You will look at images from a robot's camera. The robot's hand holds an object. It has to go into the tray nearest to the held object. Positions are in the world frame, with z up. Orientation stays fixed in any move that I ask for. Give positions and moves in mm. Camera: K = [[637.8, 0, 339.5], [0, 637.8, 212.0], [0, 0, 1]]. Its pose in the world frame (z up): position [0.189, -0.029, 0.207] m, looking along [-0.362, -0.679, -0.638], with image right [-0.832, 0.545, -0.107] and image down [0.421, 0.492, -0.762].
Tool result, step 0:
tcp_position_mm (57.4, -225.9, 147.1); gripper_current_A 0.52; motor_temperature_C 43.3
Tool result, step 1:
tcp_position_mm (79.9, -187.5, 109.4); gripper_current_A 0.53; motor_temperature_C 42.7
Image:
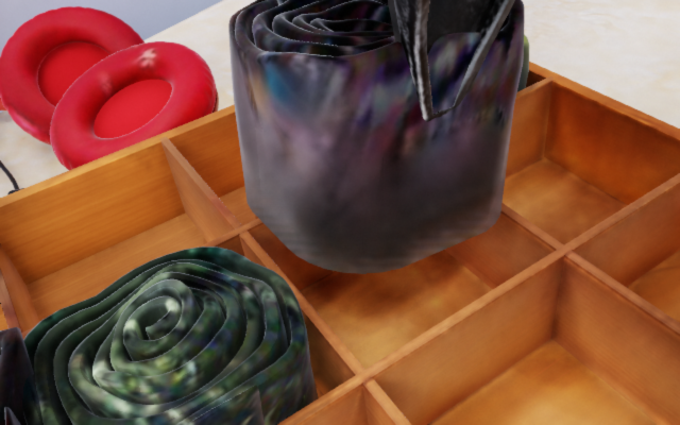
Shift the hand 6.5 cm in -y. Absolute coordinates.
(79.9, -252.5, 109.4)
